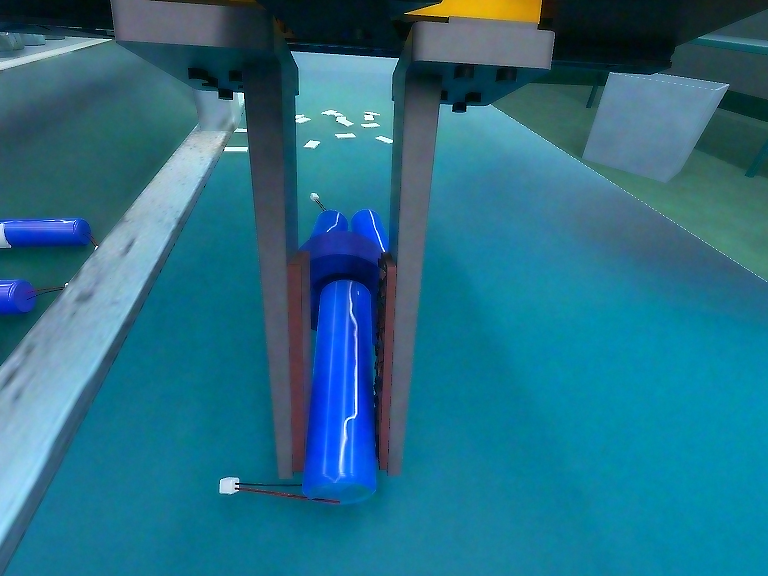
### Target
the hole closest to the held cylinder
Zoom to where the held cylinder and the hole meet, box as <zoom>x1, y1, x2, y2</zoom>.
<zoom>210, 170, 480, 440</zoom>
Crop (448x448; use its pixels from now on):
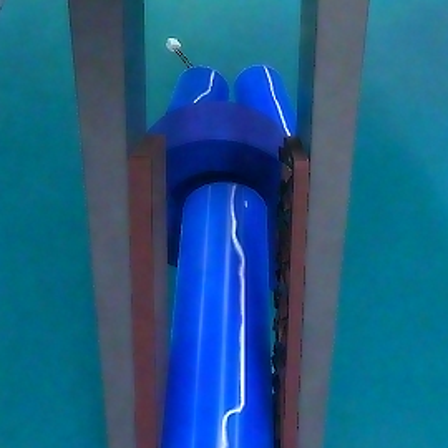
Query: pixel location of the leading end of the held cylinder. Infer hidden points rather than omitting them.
x=225, y=208
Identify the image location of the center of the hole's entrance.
x=216, y=212
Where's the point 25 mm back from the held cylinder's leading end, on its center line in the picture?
x=222, y=302
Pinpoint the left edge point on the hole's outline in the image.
x=164, y=211
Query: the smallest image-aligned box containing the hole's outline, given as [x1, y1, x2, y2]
[165, 171, 267, 250]
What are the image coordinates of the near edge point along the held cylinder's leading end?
x=226, y=178
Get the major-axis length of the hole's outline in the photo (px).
102
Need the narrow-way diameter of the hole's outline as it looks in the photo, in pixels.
80
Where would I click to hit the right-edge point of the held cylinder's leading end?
x=266, y=209
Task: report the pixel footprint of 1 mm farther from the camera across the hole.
3.5
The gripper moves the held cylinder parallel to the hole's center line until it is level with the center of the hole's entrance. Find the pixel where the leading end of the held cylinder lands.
x=225, y=201
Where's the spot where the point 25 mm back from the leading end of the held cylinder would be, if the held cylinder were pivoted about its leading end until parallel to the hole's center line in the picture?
x=224, y=290
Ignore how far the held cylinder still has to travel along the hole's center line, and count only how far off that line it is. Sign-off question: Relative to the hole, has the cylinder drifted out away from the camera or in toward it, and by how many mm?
In toward the camera, 3.3 mm
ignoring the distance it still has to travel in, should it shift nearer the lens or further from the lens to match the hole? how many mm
further from the lens, 3.3 mm
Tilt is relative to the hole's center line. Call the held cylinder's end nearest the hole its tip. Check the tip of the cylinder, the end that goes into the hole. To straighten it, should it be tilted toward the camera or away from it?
Away from it
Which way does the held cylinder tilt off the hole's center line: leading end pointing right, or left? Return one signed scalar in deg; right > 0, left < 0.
1
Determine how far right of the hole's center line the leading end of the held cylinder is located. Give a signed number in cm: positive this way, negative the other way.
0.19
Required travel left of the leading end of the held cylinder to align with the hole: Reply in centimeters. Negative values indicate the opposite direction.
0.19
